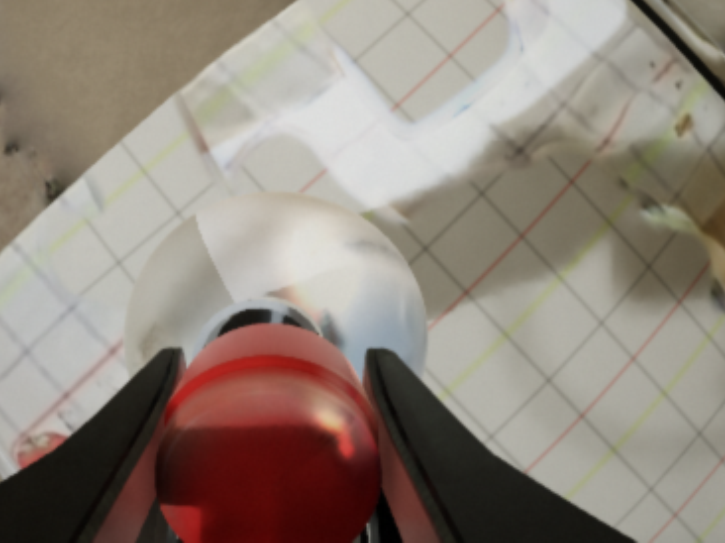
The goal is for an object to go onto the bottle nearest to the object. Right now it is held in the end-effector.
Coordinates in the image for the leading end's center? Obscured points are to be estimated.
(270, 408)

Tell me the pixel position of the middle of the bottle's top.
(259, 364)

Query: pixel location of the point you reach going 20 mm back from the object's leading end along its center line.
(269, 457)

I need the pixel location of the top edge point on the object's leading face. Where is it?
(270, 321)

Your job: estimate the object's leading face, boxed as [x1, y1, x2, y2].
[179, 321, 362, 487]

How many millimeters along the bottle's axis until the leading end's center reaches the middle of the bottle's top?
Unclear when looking along the axis: roughly 6 to 18 mm. A side view would help.

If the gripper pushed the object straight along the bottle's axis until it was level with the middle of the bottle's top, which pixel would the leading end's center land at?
(274, 398)

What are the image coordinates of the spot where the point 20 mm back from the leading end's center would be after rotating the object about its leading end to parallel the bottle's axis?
(259, 438)

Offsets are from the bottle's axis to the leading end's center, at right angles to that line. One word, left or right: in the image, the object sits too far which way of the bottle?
right

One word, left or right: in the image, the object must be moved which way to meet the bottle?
left

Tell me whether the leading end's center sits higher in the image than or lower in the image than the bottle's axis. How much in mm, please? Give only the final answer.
Lower, 6 mm

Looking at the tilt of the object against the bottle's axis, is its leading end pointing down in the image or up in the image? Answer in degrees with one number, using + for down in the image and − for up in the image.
-7

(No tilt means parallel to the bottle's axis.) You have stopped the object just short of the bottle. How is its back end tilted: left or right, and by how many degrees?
Right, 3°

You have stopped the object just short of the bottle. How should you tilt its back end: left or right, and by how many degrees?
Left, 3°
